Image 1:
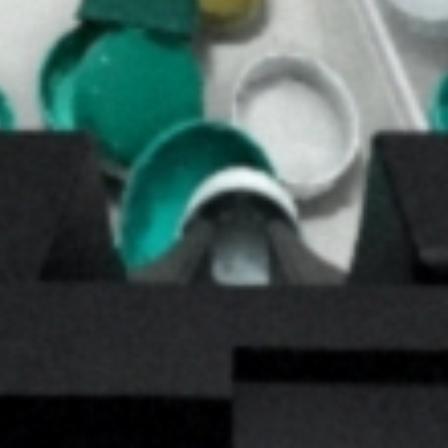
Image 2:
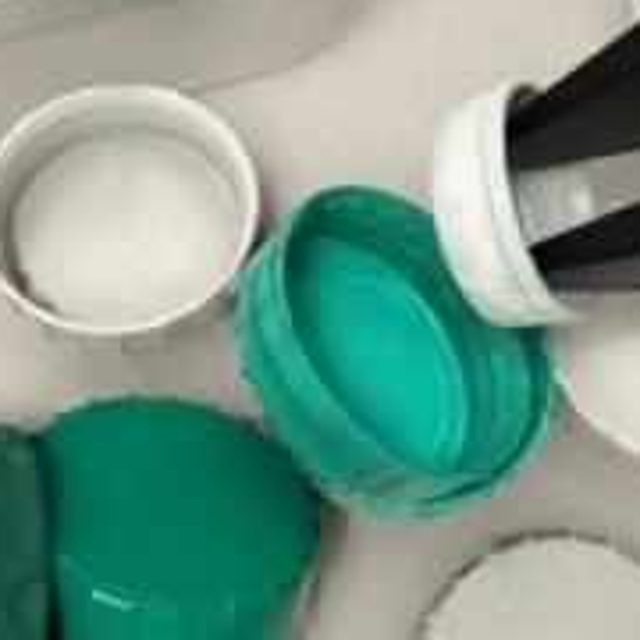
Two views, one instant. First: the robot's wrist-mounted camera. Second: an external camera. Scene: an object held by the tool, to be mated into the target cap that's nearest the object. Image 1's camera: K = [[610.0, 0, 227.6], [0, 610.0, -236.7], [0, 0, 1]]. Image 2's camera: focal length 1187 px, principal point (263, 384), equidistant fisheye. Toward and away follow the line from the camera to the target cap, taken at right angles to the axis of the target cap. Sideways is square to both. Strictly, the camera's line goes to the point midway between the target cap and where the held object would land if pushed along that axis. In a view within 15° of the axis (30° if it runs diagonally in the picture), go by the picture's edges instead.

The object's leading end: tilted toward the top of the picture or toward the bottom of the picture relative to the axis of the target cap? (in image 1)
Up
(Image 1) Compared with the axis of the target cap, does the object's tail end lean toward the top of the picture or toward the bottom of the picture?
Down
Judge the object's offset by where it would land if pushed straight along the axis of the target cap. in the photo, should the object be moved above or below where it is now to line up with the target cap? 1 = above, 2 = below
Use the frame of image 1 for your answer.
2
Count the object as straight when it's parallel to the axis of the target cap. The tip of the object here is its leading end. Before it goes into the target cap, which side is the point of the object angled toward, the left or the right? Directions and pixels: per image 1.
It's angled toward the right.
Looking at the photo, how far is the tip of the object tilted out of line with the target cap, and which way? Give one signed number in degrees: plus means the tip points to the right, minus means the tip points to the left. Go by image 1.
15°
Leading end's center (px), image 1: (241, 226)
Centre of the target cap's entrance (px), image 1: (203, 218)
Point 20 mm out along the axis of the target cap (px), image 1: (220, 248)
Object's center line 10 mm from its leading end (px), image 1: (240, 257)
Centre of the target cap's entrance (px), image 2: (415, 325)
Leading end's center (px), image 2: (476, 218)
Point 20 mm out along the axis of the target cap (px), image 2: (530, 247)
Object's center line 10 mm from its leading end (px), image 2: (555, 199)
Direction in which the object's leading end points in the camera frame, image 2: [-0.80, 0.16, 0.57]
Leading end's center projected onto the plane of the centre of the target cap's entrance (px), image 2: (387, 283)
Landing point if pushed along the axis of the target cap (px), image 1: (226, 204)
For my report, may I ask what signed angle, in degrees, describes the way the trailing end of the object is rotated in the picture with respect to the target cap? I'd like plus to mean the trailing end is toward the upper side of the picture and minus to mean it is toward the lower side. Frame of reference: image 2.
-20°
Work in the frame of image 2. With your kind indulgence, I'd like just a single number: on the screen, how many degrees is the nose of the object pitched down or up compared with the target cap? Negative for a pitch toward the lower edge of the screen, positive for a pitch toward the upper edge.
+20°
